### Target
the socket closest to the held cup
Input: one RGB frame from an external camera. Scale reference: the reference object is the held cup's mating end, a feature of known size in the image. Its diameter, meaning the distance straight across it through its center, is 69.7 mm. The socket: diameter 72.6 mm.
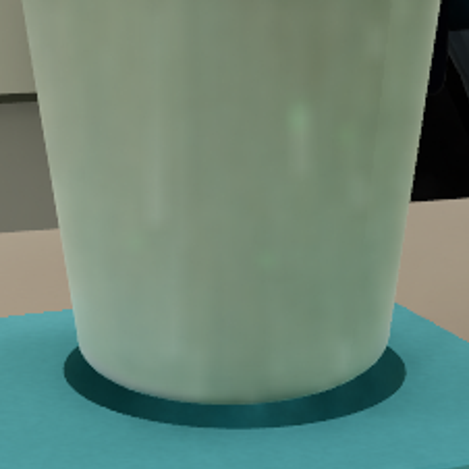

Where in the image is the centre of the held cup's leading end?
(232, 341)

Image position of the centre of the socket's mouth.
(234, 364)

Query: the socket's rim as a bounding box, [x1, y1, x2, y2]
[63, 313, 406, 428]

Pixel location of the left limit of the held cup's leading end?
(81, 343)

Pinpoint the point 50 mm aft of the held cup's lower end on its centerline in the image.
(231, 85)

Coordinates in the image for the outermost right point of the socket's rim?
(405, 365)

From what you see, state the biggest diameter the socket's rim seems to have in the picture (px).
343 px

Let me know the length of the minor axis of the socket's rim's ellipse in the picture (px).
116 px

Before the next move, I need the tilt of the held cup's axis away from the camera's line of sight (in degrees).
67.2°

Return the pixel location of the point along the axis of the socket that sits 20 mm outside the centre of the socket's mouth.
(235, 268)

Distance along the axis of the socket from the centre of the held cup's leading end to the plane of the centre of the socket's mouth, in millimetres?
5 mm

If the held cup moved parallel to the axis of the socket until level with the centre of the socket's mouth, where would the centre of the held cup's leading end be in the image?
(232, 363)

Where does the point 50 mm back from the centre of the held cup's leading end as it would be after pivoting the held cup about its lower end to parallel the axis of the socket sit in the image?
(237, 81)

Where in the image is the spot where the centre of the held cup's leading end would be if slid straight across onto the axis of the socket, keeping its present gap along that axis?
(234, 342)

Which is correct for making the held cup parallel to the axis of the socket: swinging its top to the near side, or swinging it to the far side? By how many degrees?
far side, 4.8°

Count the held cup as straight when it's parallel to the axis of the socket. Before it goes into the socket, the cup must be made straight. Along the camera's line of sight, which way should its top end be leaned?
Away from the camera

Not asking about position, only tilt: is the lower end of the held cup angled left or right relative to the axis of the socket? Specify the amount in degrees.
right, 1.3°

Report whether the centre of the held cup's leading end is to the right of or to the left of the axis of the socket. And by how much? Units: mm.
0 mm

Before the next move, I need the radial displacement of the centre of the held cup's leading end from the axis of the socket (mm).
1 mm
